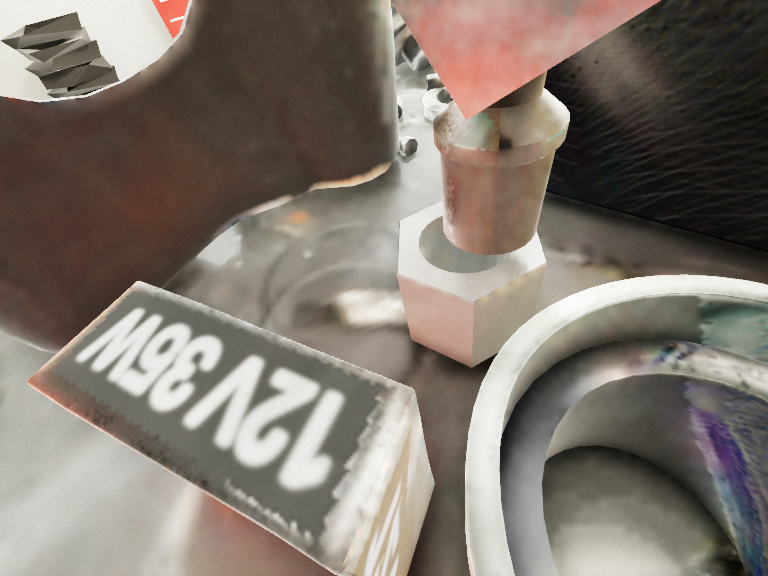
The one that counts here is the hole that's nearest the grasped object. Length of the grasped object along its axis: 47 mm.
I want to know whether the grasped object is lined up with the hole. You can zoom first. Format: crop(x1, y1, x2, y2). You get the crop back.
crop(340, 90, 640, 390)
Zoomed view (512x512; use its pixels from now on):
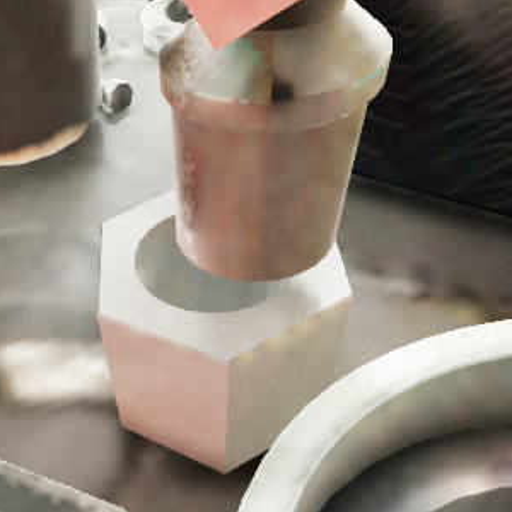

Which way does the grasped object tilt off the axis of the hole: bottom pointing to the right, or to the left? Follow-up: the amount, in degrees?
Left, 1 degree
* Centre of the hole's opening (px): (214, 254)
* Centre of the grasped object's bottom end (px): (253, 229)
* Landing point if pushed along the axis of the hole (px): (249, 287)

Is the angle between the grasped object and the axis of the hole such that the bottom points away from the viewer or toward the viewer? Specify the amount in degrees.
Toward, 2 degrees

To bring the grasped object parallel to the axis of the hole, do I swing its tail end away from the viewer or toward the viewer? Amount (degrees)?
Toward, 2 degrees

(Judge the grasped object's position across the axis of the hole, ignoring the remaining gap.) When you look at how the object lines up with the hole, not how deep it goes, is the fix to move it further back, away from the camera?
Yes

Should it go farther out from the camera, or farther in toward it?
Farther out from the camera, 6.7 mm.
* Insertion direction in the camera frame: [0.18, 0.63, 0.76]
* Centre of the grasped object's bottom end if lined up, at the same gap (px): (214, 198)
